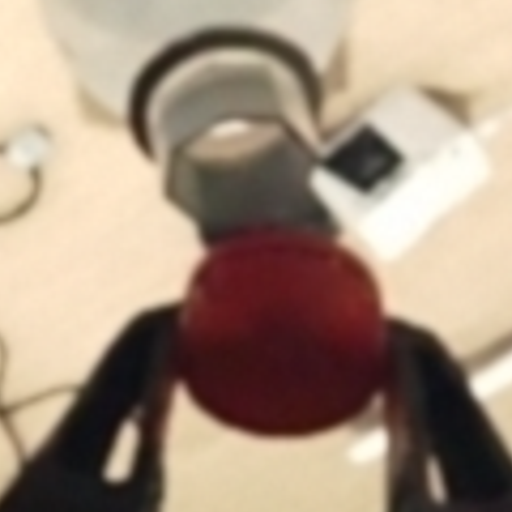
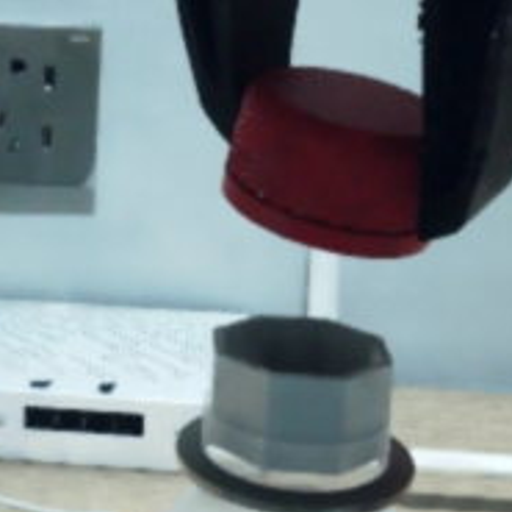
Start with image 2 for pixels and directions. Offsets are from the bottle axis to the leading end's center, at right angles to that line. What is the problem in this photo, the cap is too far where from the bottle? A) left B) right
B

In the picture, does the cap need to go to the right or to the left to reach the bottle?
It needs to go to the left.

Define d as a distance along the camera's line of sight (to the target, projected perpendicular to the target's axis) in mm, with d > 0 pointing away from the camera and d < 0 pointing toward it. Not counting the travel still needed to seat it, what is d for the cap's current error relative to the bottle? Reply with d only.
12

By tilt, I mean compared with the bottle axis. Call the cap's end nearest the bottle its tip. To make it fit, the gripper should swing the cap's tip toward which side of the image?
Right

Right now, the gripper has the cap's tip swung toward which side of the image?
Left

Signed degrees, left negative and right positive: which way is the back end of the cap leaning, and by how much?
+10°

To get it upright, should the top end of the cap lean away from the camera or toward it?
away

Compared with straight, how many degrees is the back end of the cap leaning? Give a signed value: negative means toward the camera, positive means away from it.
-8°

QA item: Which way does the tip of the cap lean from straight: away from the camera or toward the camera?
The tip leans 8° away from the camera.
